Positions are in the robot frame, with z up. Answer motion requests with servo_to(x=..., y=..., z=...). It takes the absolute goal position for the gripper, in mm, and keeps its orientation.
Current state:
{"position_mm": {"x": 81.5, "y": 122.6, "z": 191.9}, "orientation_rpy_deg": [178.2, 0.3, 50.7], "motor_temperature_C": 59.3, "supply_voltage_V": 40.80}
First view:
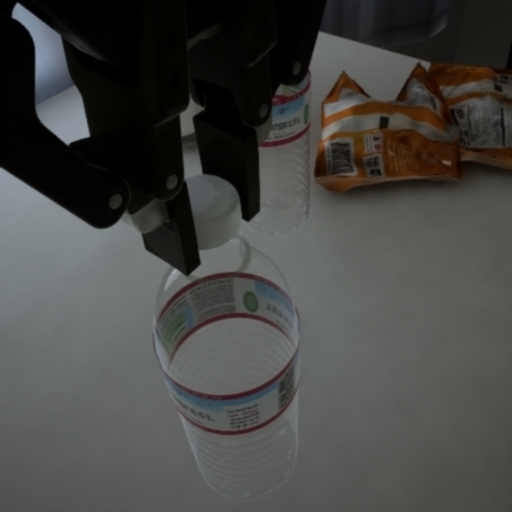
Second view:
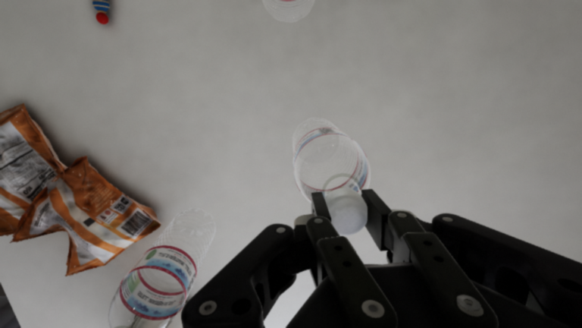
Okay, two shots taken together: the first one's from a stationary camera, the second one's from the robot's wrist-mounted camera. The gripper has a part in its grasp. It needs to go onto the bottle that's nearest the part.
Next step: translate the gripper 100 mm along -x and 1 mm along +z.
servo_to(x=-18.5, y=122.6, z=192.9)

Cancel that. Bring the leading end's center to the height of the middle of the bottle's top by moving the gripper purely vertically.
servo_to(x=81.5, y=122.6, z=189.7)

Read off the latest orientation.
[178.2, 0.3, 50.7]
